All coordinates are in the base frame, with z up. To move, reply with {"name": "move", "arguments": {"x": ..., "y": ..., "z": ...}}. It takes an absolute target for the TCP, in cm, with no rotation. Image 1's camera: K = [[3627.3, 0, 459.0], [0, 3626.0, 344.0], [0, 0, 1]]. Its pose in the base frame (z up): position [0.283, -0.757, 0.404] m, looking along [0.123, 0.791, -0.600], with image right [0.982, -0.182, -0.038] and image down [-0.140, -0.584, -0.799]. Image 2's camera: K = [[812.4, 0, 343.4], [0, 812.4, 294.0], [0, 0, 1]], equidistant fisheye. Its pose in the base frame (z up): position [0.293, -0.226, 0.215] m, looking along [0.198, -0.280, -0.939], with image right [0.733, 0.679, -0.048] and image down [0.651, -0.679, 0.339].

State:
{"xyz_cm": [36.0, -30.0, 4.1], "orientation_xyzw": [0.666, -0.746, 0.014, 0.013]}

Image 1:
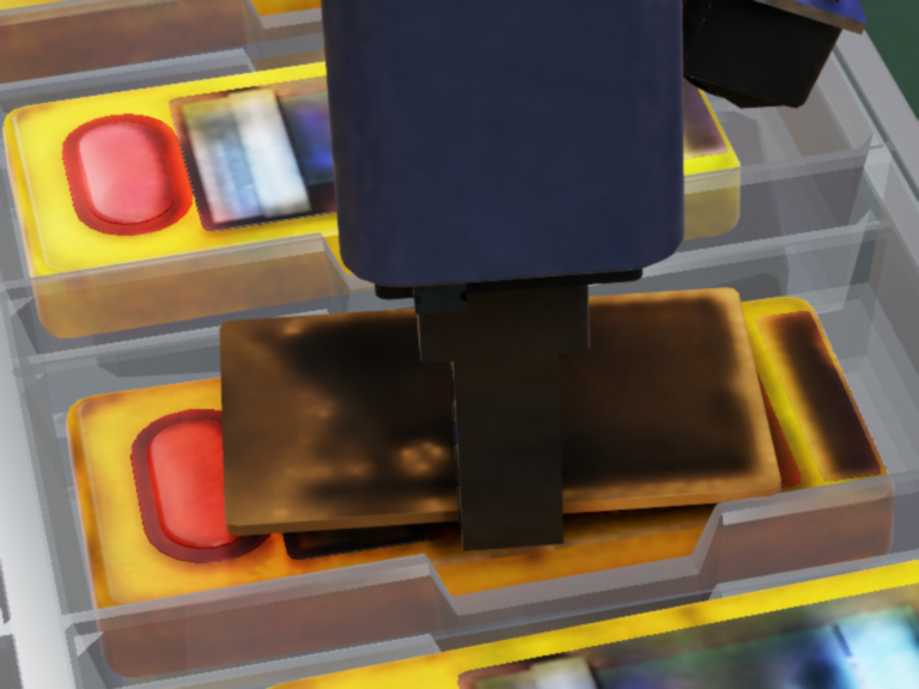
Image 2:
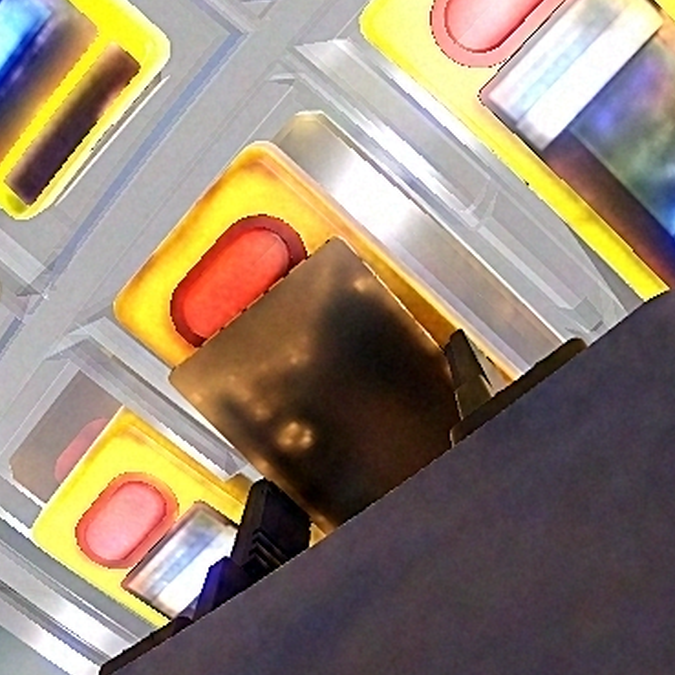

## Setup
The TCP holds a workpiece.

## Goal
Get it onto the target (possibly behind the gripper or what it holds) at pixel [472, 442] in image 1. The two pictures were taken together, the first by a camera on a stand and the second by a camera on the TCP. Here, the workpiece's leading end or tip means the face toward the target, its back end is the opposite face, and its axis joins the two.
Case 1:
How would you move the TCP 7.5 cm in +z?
{"name": "move", "arguments": {"x": 36.0, "y": -30.0, "z": 11.6}}
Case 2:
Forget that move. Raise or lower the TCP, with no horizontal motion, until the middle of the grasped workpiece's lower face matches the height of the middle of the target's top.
{"name": "move", "arguments": {"x": 36.0, "y": -30.0, "z": 3.2}}
